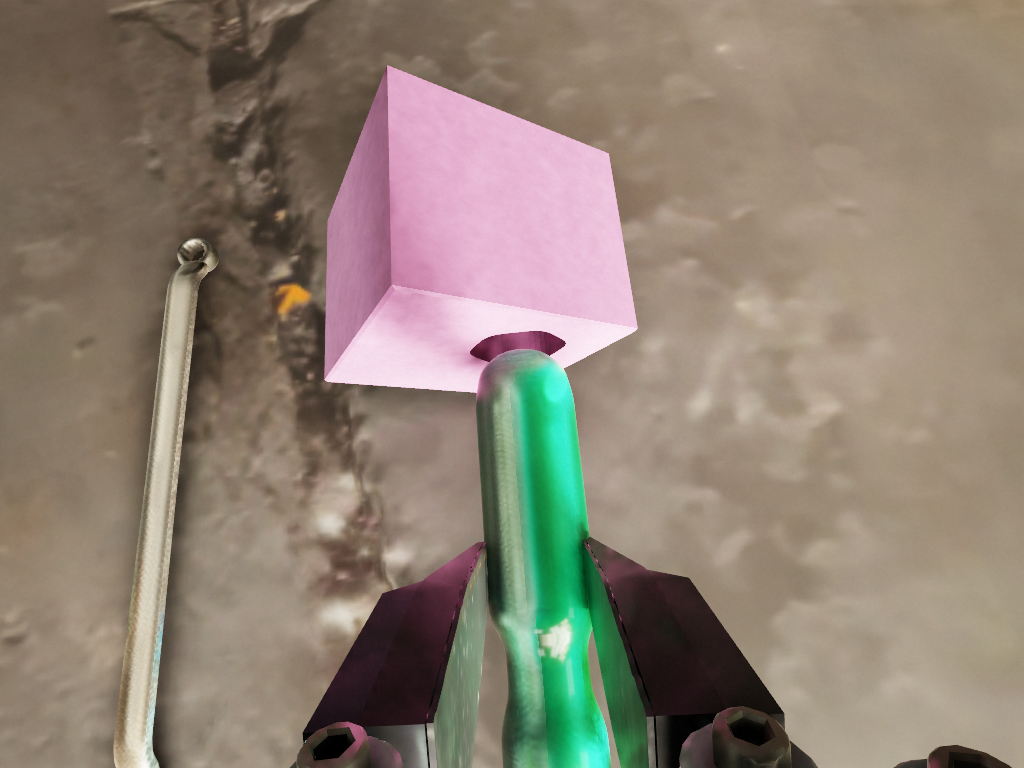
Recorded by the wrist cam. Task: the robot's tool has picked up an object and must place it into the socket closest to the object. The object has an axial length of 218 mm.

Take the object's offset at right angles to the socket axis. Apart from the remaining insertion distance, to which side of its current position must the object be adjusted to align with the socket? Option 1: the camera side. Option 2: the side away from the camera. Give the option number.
2
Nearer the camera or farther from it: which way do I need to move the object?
Farther from it.
